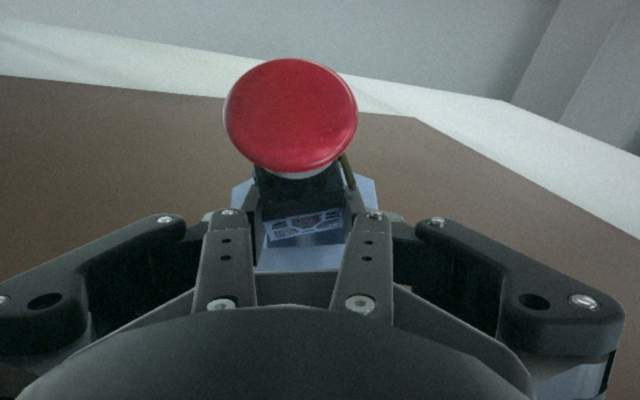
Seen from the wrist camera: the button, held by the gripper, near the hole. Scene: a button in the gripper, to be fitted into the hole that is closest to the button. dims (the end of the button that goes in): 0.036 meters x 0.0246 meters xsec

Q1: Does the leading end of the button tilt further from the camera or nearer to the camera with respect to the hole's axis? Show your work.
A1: Leading end at (302, 212)
50 mm back along its center line: (294, 157)
If it were straight, that would be at (293, 138)
The difference has a component of 18.0 px nearer to the camera
At about 2.06 px/mm, that's 18.0 / 2.06 = 8.7 mm
Its rear end leans asin(8.7 / 50) = 10° that way, so its leading end points further from the camera
Final answer: Further

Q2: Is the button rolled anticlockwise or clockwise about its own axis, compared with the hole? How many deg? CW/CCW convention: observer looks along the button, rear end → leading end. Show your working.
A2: Across its leading end, its midline runs from (265, 220) to (339, 205)
Matched to the hole, that would run from (265, 214) to (340, 210)
So it's rolled about 9° anticlockwise
Final answer: 9 degrees anticlockwise

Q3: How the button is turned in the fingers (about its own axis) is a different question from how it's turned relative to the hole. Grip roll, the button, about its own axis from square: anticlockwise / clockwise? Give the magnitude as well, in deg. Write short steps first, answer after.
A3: Across its leading end, its midline runs from (265, 220) to (339, 205)
Square in the fingers, that would run from (265, 214) to (340, 211)
So it's rolled about 10° anticlockwise
Final answer: 10 degrees anticlockwise

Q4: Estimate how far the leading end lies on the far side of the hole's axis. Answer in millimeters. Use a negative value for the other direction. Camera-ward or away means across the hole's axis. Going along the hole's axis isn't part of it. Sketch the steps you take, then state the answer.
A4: Leading end at (302, 212), hole at (303, 218)
Gap along the axis ≈ 4.4 mm
Pushed straight in, it lands at (303, 217)
Its miss has a component of 0.4 px further from the camera
Scale that way ≈ 1.76 px/mm
Offset = 0.4 / 1.76 = 0.2 mm
Final answer: 0.2

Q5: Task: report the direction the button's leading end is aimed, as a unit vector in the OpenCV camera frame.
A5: [0.02, 0.42, 0.91]

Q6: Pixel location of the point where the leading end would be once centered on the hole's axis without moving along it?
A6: (303, 213)
